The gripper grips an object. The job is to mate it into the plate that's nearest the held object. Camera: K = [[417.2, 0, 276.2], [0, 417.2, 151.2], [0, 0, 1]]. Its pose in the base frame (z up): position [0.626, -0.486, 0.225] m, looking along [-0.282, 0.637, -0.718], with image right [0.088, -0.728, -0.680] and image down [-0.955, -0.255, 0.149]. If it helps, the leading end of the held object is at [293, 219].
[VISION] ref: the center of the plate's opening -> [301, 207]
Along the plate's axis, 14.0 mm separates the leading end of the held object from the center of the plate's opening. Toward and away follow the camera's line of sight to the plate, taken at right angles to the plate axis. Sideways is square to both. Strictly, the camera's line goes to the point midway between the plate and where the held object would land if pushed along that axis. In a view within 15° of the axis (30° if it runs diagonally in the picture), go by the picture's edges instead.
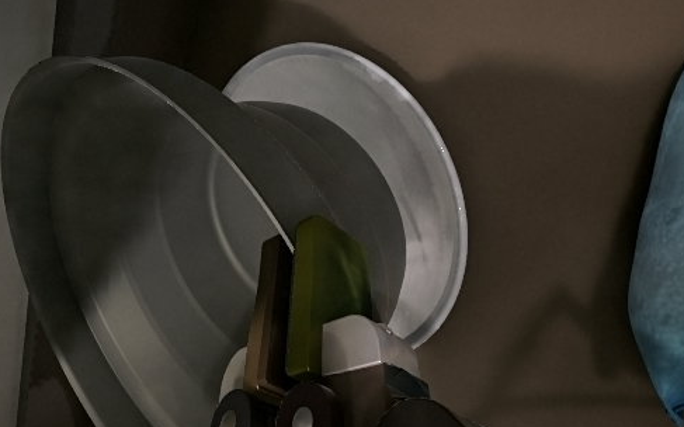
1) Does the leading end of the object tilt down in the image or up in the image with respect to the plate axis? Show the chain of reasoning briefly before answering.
Leading end at [293, 219]
50 mm back along its center line: [237, 257]
If it were straight, that would be at [231, 244]
The difference has a component of 13.8 px down in the image
At about 1.95 px/mm, that's 13.8 / 1.95 = 7.1 mm
Its rear end leans asin(7.1 / 50) = 8° that way, so its leading end points up in the image
=> Up
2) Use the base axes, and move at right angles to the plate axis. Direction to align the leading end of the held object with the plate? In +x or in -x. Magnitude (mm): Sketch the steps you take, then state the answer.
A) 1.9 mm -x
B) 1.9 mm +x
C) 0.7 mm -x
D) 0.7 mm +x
Move down in the image ≈ -4.9 mm, along [-0.80, -0.60, 0.00]
Move away from the camera ≈ 3.4 mm, along [-0.60, 0.80, 0.00]
x: -4.9 × -0.8 + 3.4 × -0.6 = 1.9 mm
=> B
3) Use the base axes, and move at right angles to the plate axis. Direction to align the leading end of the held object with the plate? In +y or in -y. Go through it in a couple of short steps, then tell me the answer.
Move down in the image ≈ -4.9 mm, along [-0.80, -0.60, 0.00]
Move away from the camera ≈ 3.4 mm, along [-0.60, 0.80, 0.00]
y: -4.9 × -0.6 + 3.4 × 0.8 = 5.7 mm
=> +y
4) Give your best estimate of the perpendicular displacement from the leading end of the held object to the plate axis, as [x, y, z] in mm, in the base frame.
[1.9, 5.6, 0.0]
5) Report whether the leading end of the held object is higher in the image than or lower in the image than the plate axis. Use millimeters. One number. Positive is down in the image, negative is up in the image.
4.9
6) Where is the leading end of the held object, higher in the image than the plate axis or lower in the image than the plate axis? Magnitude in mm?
Lower, 4.9 mm
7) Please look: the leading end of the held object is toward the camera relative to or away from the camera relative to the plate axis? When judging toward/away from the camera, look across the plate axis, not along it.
Toward
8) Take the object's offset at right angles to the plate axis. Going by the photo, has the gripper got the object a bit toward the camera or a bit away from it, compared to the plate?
A bit toward the camera, 3.4 mm.
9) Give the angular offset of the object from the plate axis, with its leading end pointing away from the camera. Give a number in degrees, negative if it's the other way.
1
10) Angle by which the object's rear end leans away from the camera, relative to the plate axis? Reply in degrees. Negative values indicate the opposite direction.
-1
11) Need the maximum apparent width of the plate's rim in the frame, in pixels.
318 px
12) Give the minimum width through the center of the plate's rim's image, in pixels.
234 px
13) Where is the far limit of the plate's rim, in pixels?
[218, 241]
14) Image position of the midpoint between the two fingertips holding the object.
[317, 241]
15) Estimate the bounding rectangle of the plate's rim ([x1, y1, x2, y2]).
[206, 52, 457, 357]
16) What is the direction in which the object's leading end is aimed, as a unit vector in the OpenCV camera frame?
[0.61, -0.27, 0.74]
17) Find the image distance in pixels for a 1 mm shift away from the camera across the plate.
1.1
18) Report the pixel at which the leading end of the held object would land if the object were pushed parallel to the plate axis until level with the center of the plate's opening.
[307, 213]
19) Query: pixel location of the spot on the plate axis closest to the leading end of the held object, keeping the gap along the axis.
[286, 213]
